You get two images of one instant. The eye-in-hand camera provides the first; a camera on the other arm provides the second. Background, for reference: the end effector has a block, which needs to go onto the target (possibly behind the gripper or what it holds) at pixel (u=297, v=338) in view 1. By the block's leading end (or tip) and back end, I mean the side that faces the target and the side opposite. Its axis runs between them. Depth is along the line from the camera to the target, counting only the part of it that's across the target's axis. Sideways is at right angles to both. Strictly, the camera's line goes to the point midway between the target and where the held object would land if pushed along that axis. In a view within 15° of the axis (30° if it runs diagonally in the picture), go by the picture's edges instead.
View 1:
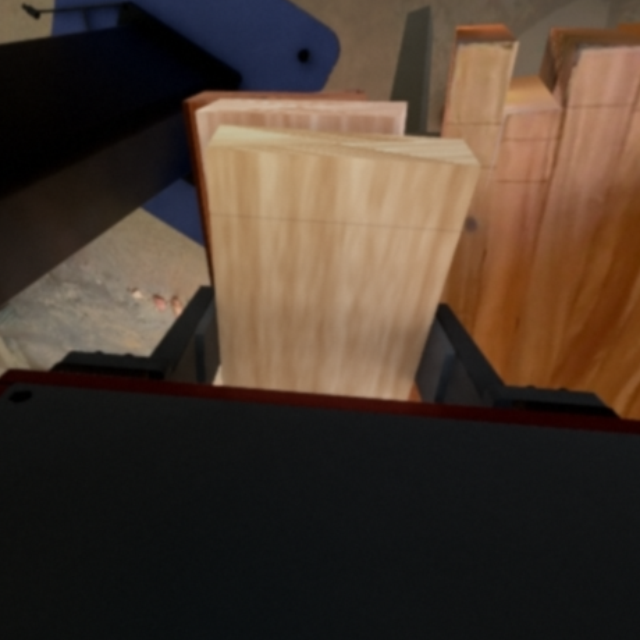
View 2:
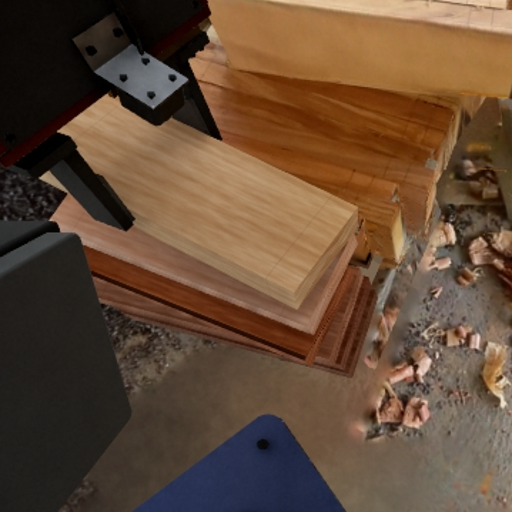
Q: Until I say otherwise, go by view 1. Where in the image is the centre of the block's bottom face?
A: [314, 363]
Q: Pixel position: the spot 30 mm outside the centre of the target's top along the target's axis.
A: [277, 380]
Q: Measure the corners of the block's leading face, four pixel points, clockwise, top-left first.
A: [220, 124], [463, 139], [364, 490], [237, 478]
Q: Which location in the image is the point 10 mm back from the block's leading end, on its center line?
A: [313, 379]
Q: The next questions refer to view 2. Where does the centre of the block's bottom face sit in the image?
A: [200, 202]
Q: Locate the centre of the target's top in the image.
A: [200, 227]
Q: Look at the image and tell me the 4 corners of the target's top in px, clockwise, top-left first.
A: [106, 139], [354, 230], [306, 327], [45, 224]
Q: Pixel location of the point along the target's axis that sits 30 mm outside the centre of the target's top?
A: [181, 207]
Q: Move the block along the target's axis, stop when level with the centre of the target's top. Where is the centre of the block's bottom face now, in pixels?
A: [209, 212]
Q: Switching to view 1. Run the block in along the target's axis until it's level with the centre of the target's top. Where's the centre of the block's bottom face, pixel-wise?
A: [322, 342]
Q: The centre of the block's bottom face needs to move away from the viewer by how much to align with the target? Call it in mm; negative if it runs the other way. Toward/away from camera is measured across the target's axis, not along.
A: 3.7
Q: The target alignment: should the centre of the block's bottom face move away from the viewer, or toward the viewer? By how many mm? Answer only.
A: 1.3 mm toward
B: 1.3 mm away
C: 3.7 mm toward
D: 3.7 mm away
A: D
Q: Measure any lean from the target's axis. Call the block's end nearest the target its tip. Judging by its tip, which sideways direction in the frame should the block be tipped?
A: Right
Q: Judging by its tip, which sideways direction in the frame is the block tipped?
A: Left
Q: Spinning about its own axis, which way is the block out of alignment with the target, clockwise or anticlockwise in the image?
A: It's out clockwise.
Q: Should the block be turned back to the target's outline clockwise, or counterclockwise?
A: counterclockwise
